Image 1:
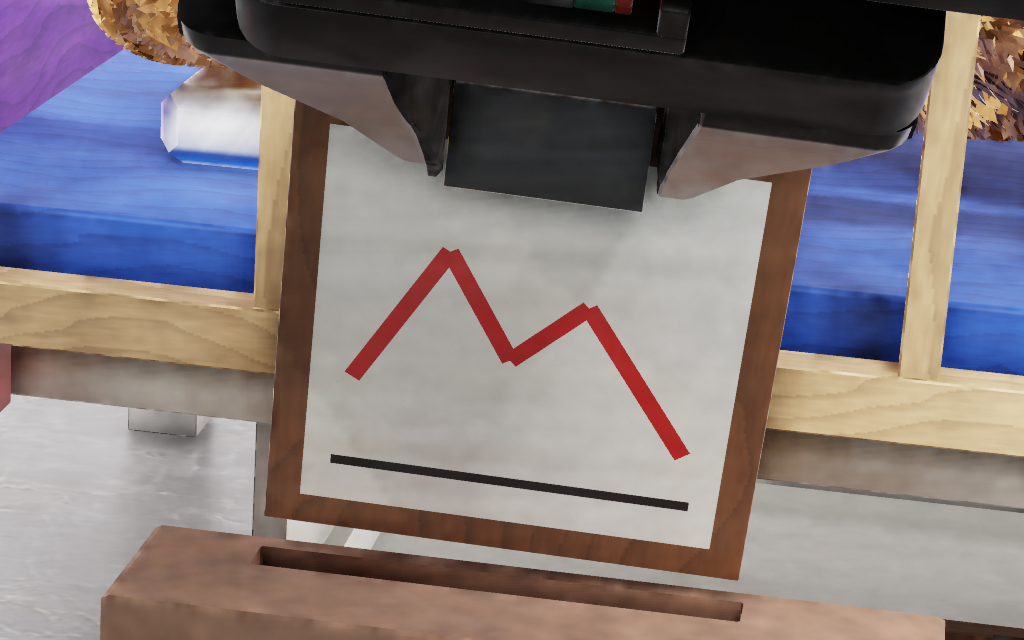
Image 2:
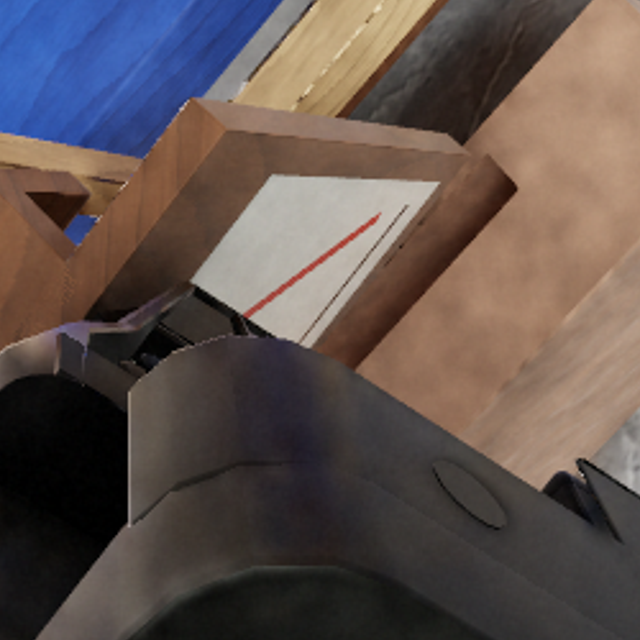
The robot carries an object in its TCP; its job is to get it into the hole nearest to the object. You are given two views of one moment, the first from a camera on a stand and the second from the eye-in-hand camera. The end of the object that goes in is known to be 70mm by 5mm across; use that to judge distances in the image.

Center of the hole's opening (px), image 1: (495,583)
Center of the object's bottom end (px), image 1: (502,540)
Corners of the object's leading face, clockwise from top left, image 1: (271,498), (736,562), (736,581), (265,517)
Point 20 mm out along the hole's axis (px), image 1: (504,455)
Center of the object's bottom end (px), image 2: (311,332)
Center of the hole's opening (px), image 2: (342,348)
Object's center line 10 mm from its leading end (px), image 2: (284,337)
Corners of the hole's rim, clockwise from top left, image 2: (487,152), (519,188), (205,534), (180,494)
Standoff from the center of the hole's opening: 5.7 mm
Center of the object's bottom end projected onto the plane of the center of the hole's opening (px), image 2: (332,333)
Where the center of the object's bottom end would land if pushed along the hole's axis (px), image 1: (499,576)
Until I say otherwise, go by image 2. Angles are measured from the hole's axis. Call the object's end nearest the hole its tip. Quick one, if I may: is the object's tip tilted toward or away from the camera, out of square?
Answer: Away
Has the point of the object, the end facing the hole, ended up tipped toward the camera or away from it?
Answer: Away from it
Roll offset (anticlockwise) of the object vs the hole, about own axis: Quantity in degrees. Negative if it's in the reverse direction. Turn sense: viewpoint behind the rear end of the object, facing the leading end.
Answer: 5
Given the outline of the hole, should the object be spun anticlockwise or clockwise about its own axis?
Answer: Clockwise
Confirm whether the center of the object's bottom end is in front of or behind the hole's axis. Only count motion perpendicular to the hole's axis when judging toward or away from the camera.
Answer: Behind
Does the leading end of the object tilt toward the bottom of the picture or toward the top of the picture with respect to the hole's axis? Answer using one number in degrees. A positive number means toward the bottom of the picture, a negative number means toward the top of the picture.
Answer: -5
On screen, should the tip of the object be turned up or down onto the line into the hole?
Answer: down
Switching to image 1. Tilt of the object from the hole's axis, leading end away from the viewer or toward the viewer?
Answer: Away
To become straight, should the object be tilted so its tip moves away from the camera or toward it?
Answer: It should be tilted so its tip moves toward the camera.
